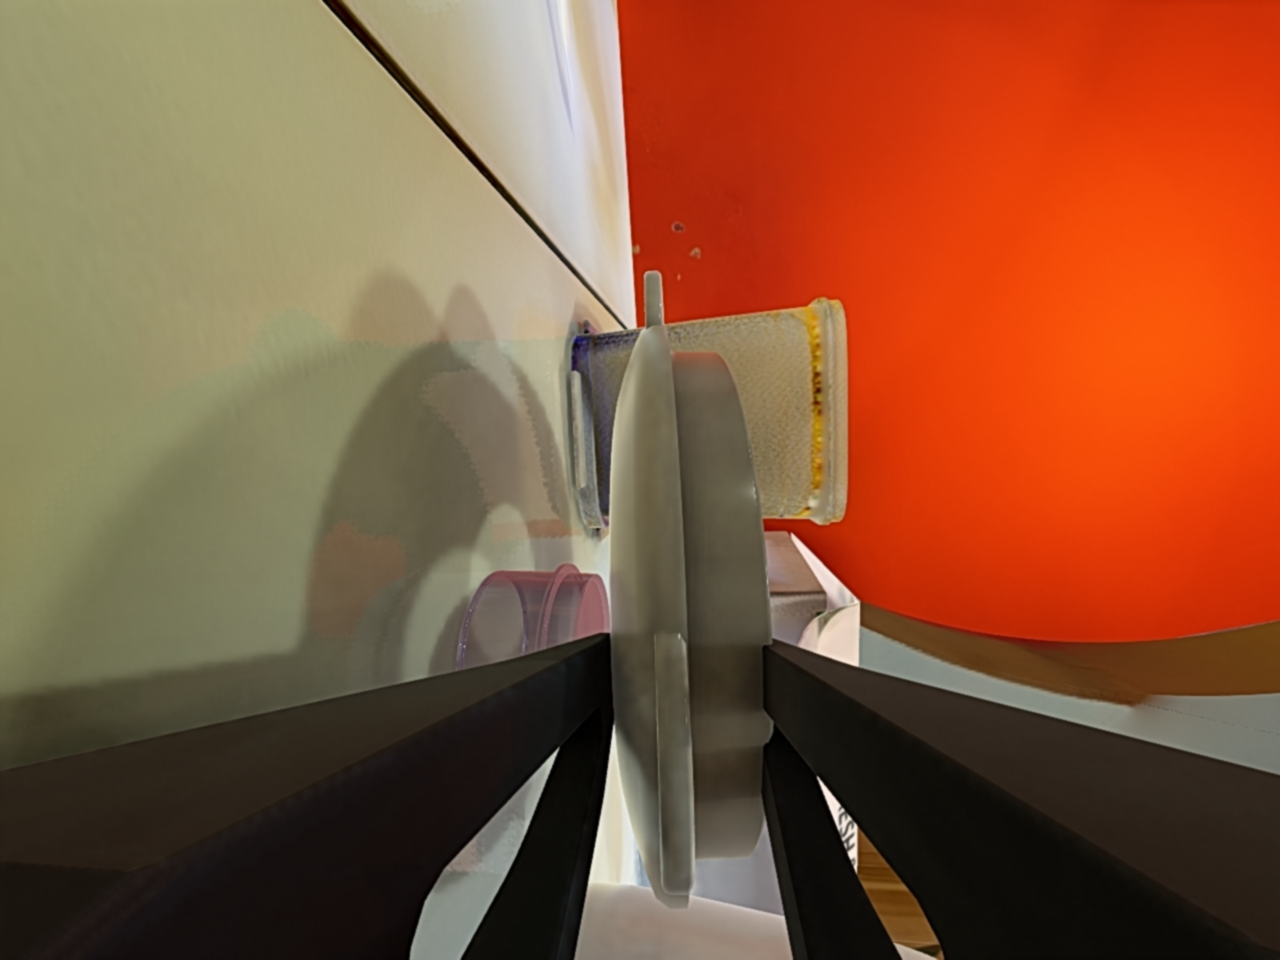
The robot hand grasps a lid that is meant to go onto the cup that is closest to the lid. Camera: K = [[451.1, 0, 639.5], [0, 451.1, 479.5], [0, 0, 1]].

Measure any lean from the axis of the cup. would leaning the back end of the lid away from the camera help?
no
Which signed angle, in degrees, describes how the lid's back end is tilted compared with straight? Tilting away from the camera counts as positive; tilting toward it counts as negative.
+7°
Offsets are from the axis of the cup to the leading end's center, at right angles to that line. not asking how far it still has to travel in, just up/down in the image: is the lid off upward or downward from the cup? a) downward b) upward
b
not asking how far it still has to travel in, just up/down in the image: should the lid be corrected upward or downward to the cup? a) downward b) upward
a
